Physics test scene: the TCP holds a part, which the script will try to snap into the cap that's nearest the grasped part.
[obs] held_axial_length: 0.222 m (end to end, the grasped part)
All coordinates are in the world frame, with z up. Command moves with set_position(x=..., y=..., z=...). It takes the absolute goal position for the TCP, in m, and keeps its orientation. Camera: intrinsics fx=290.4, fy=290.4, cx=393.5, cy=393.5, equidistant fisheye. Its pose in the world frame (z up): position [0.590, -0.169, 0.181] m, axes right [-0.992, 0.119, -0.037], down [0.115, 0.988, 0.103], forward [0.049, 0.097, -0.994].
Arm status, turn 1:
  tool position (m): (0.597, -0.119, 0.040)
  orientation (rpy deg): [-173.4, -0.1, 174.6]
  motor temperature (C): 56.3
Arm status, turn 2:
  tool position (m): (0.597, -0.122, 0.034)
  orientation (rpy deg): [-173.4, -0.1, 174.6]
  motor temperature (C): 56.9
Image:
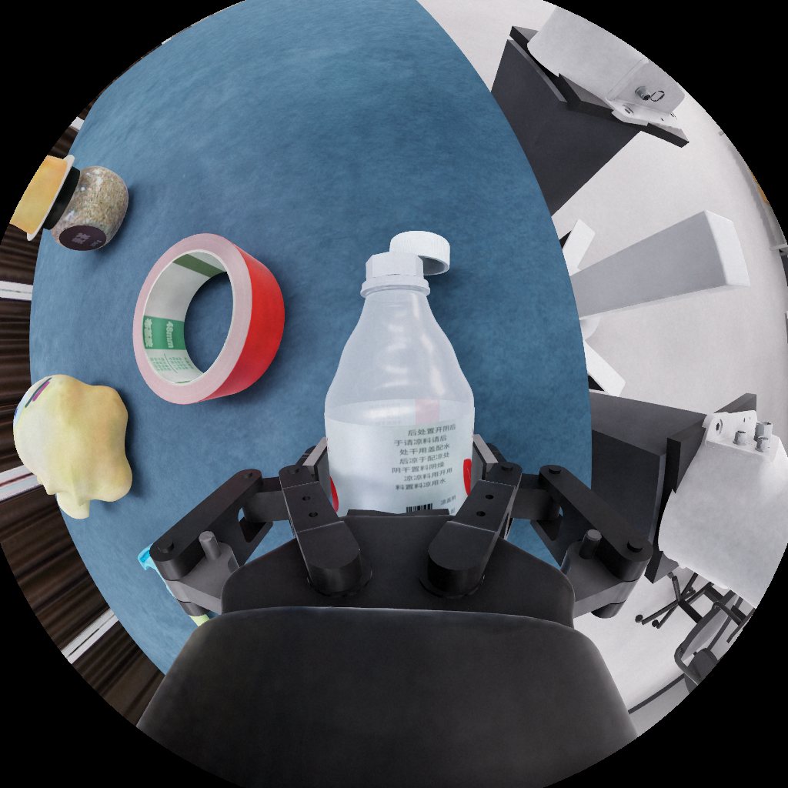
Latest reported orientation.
[-173.4, -0.1, 174.6]
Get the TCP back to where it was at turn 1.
set_position(x=0.597, y=-0.119, z=0.040)
